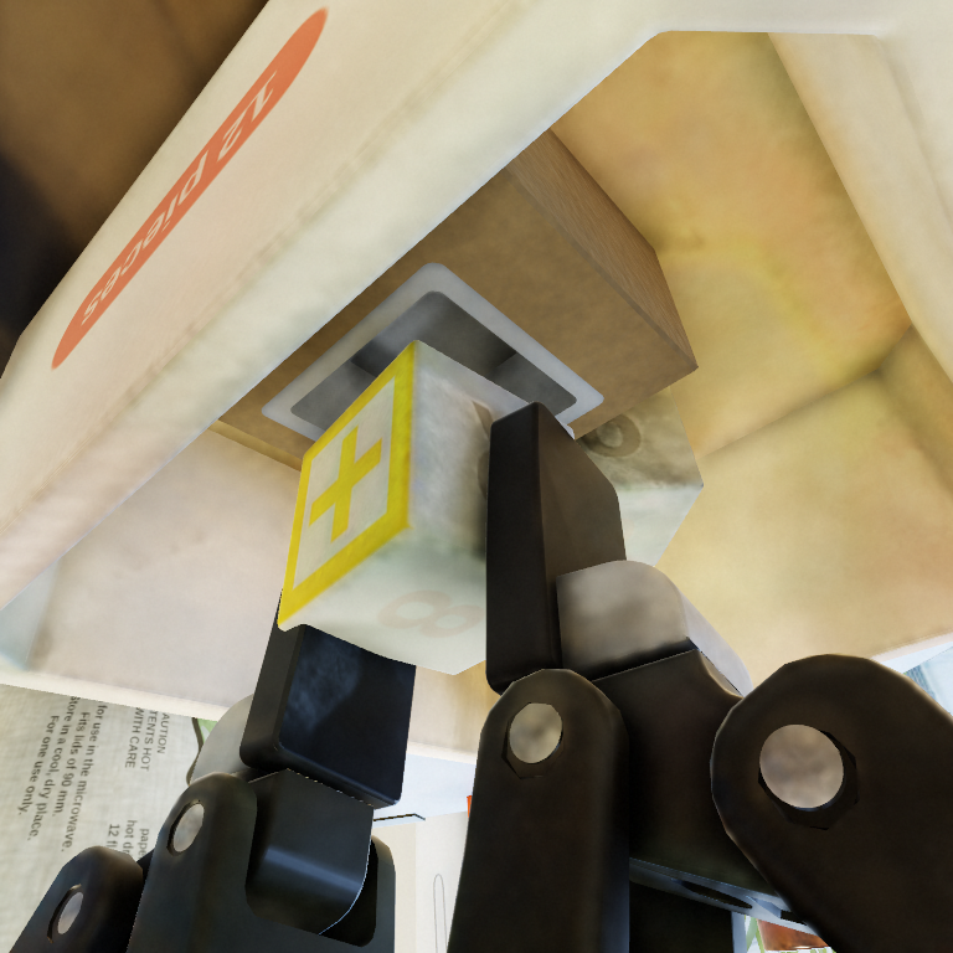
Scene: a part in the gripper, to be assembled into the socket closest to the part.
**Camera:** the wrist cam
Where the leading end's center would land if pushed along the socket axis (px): (436, 427)

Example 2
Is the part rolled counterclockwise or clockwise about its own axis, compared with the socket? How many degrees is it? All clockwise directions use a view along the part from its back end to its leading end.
Counterclockwise, 7 degrees

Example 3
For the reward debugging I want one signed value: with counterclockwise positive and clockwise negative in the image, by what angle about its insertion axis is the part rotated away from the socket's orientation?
7°
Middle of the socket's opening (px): (436, 405)
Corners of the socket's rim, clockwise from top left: (285, 410), (434, 286), (581, 401), (437, 489)

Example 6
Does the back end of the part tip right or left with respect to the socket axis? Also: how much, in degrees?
Left, 2 degrees

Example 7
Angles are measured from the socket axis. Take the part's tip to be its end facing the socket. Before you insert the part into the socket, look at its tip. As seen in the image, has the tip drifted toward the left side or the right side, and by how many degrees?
The right side, 2 degrees

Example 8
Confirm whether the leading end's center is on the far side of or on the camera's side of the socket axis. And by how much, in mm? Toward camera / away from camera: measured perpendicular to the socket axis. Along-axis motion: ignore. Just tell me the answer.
Far side, 5.0 mm

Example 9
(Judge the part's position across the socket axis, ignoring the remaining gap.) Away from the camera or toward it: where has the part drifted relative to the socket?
Away from it
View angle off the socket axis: 49 degrees
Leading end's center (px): (437, 439)
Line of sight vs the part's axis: 50 degrees
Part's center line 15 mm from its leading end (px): (439, 523)
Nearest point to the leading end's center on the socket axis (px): (436, 417)
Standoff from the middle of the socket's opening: 2.3 mm

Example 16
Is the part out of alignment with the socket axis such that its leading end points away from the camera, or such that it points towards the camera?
Away

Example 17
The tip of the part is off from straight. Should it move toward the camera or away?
toward
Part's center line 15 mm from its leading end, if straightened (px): (442, 525)
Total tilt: 2 degrees
